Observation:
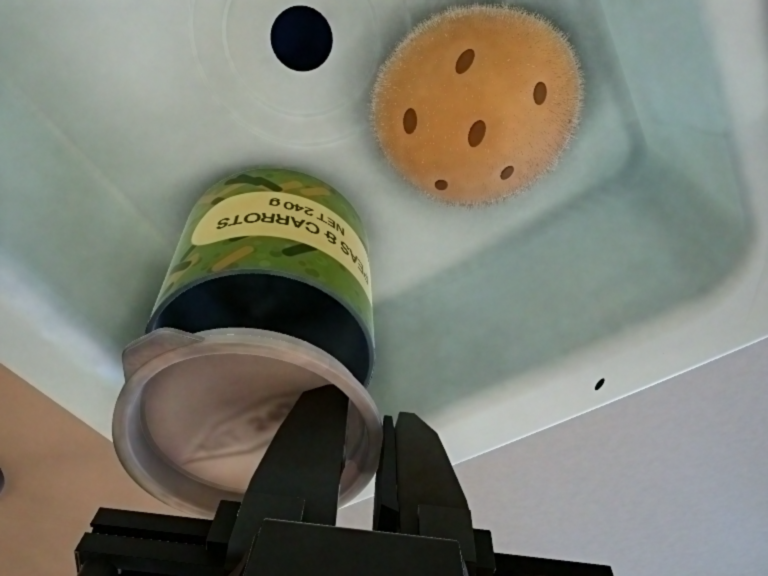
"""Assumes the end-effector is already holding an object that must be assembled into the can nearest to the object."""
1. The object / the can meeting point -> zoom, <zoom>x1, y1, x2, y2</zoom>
<zoom>0, 126, 450, 576</zoom>
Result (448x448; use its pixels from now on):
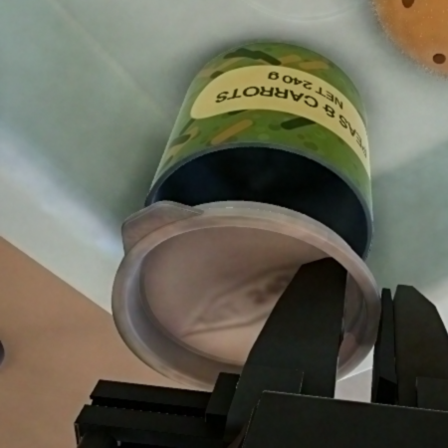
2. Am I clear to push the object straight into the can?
Yes. It's lined up and straight, so push it straight in.
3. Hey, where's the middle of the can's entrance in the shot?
(260, 234)
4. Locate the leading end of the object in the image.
(253, 289)
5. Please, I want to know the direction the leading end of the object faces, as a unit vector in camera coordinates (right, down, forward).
[-0.04, -0.58, 0.82]
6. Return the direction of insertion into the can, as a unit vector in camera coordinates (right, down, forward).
[-0.05, -0.60, 0.80]
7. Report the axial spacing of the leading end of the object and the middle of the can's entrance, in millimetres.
20.4 mm
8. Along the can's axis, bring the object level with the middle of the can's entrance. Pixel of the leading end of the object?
(261, 233)
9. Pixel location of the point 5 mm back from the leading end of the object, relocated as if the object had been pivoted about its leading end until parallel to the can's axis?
(251, 305)
